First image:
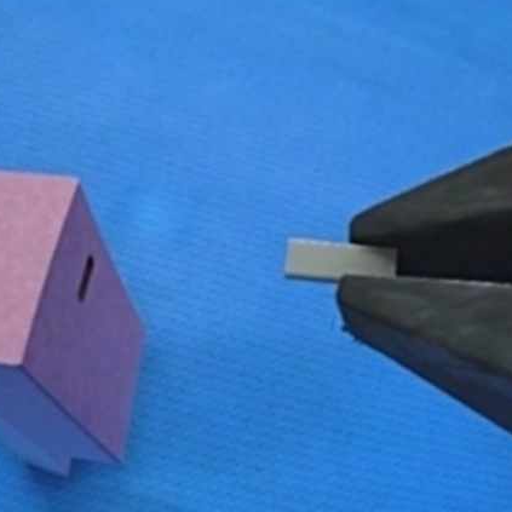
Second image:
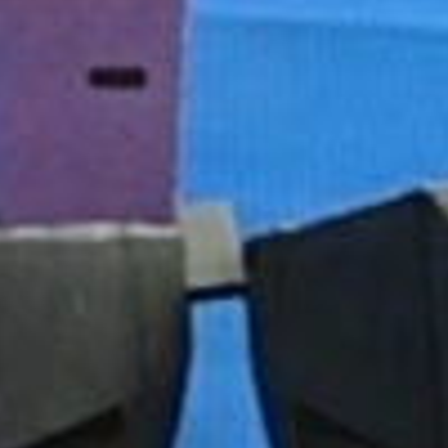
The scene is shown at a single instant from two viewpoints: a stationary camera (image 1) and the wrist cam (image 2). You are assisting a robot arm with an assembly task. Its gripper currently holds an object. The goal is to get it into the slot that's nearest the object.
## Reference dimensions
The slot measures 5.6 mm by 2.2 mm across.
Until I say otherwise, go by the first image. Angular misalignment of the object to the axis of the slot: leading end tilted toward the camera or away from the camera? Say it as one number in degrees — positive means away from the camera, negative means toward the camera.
1

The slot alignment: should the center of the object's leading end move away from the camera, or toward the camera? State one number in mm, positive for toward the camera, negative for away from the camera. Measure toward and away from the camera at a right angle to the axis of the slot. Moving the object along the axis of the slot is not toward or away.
4

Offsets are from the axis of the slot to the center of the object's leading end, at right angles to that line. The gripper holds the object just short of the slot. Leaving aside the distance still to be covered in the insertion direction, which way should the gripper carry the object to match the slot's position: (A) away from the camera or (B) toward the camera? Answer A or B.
B

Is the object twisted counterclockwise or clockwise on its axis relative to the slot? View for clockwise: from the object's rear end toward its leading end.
counterclockwise

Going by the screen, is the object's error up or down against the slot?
The error is up on the screen.
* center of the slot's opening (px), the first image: (86, 278)
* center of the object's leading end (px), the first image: (287, 258)
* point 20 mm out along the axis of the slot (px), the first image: (247, 297)
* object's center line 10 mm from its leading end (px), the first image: (369, 266)
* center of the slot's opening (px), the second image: (117, 78)
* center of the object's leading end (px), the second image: (200, 211)
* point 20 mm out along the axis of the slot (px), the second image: (127, 178)
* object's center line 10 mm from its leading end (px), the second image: (212, 272)
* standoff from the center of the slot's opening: 24 mm
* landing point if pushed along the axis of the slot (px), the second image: (179, 89)
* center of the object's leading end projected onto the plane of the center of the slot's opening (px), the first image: (101, 238)

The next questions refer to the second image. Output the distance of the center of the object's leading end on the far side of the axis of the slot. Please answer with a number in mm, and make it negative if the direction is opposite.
2

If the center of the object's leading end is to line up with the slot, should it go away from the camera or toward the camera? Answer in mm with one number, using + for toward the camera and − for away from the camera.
2
